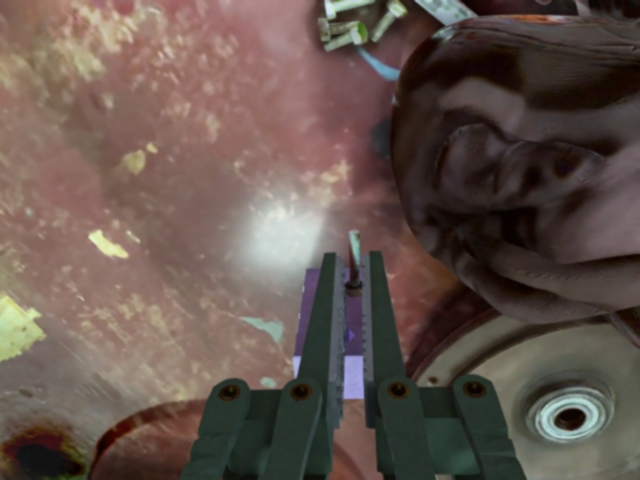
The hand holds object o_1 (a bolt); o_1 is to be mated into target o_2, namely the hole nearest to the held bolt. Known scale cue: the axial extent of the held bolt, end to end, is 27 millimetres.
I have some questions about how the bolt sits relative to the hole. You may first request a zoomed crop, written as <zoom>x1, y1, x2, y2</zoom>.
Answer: <zoom>260, 180, 440, 360</zoom>
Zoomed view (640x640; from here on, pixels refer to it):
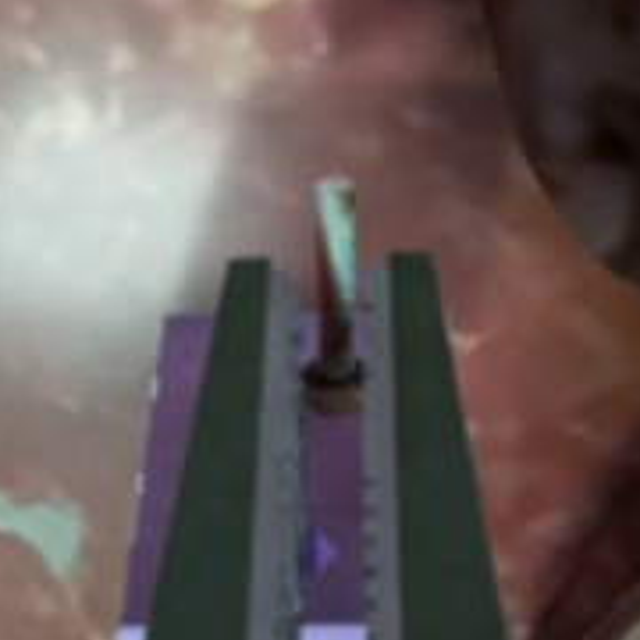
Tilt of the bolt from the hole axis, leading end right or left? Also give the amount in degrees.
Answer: 0°
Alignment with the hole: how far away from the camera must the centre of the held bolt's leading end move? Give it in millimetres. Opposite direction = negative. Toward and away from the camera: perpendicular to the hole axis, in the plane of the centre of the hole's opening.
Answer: -2.3
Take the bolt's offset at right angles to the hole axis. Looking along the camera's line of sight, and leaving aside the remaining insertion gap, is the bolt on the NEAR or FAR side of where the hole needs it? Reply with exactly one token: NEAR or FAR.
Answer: FAR
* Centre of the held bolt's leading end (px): [336, 401]
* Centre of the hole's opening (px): [293, 551]
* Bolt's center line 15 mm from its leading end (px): [331, 282]
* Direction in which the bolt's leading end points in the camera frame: [0.06, 0.91, 0.40]
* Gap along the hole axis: 19.4 mm
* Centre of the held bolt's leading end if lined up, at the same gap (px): [287, 414]
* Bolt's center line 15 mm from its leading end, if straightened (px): [332, 286]
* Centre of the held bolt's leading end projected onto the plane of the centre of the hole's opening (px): [341, 538]
